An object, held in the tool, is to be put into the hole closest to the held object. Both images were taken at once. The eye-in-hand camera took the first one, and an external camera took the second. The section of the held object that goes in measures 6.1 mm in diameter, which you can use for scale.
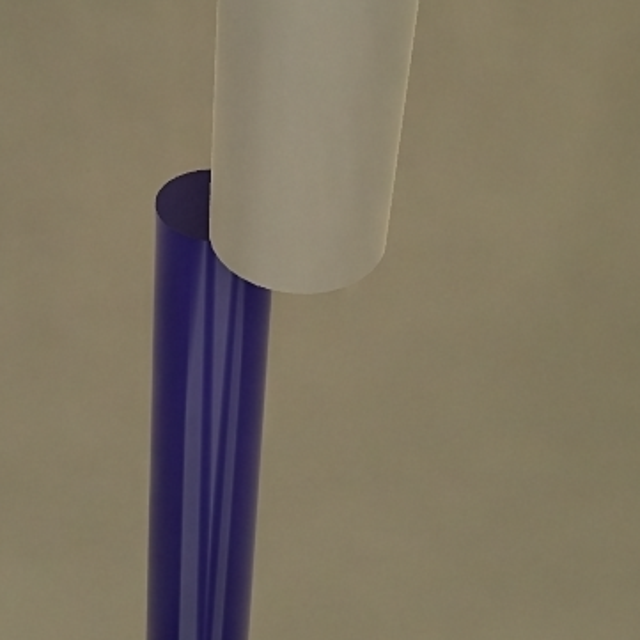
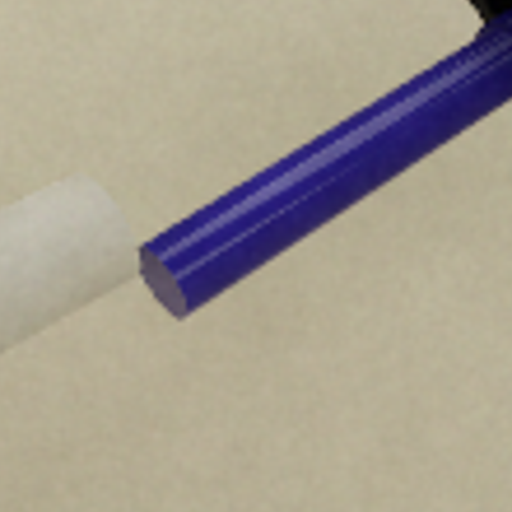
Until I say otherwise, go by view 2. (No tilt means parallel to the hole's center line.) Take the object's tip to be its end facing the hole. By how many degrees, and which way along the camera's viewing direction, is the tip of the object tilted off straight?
3.0° away from the camera
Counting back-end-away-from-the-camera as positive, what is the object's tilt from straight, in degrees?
-3.0 degrees
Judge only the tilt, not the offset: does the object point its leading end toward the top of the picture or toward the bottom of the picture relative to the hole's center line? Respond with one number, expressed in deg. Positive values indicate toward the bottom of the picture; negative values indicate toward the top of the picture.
2.2
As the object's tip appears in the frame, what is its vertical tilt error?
Tip tilted down
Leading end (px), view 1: [216, 204]
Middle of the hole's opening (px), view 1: [297, 232]
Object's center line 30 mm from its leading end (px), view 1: [198, 605]
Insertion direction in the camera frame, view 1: [0.03, -0.76, -0.64]
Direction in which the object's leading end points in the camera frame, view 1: [0.03, -0.80, -0.59]
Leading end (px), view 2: [160, 283]
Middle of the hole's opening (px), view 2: [103, 227]
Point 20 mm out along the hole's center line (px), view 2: [327, 108]
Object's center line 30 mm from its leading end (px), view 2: [457, 92]
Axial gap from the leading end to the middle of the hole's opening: 1.6 mm
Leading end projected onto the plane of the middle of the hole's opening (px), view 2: [141, 295]
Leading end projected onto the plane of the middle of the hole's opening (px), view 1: [217, 179]
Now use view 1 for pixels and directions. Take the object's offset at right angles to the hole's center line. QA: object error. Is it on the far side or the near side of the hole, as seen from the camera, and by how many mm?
Far side, 3.6 mm
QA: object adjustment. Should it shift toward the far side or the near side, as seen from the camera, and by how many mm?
Near side, 3.6 mm
